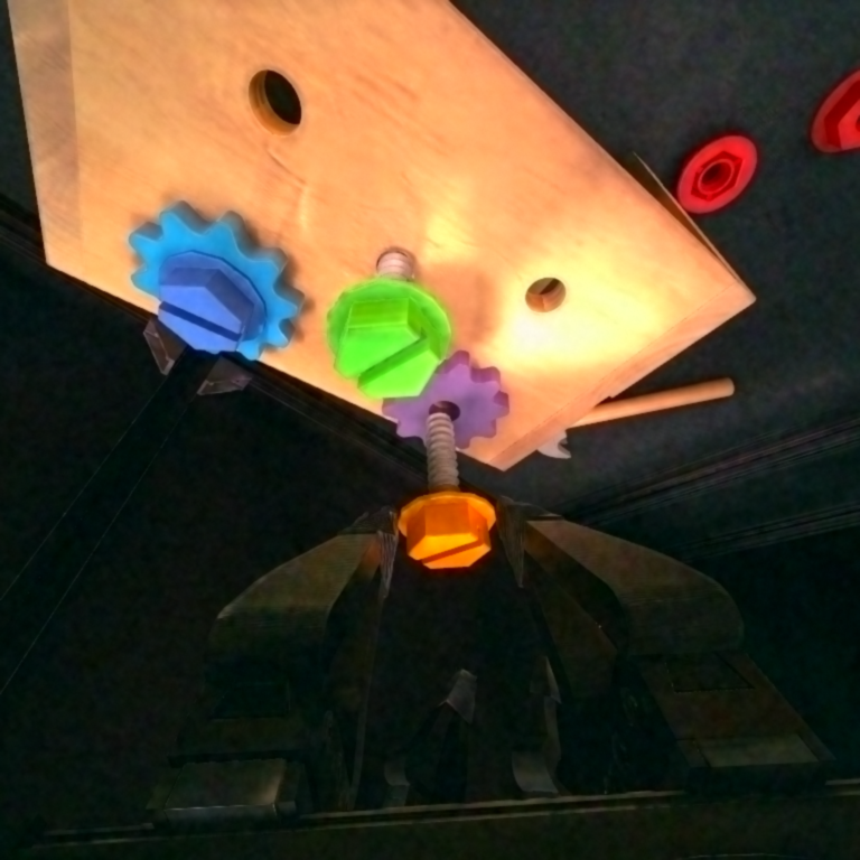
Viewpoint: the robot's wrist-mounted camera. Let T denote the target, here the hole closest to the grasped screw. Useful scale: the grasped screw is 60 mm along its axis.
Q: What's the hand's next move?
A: Swing the grasped screw's tail end 6° left and 3° away from the camera, pivoting on its leading end. Move the grasped screw 2.5 mm right and 3.4 mm towards the camera. Then guide it straight in.
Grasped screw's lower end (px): (438, 420)
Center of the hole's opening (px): (444, 412)
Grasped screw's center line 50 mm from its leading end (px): (446, 525)
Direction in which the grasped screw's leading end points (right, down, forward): [-0.04, -0.73, 0.68]
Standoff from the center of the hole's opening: 2.0 mm
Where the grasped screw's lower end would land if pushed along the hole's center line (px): (438, 417)
